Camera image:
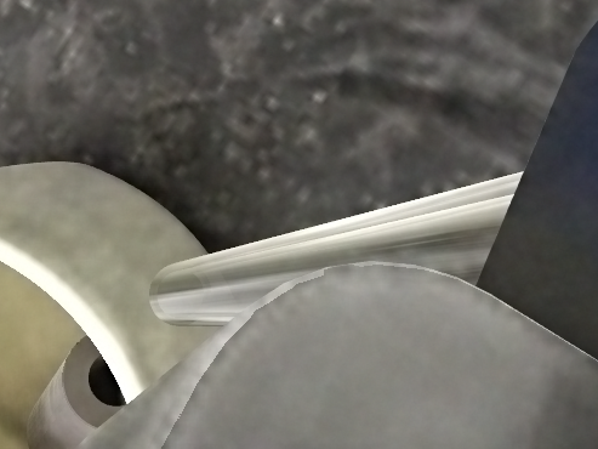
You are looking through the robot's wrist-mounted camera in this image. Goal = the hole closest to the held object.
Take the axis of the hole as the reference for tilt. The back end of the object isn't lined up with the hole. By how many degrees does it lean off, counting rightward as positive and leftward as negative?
-3.2°
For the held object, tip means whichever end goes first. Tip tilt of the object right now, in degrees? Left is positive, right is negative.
-3.2°
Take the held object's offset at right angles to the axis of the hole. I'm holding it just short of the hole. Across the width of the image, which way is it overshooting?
To the left.
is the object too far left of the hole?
yes
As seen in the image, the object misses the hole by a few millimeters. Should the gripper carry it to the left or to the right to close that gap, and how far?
To the right, 2 mm
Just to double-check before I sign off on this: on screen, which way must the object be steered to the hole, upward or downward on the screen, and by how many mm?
Upward, 4 mm
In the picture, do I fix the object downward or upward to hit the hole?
Fix it upward in the picture.
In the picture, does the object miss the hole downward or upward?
It misses downward in the picture.
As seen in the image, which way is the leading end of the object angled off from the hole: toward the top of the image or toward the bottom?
top
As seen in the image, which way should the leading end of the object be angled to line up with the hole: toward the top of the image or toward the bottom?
bottom
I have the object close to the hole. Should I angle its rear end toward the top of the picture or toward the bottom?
Top
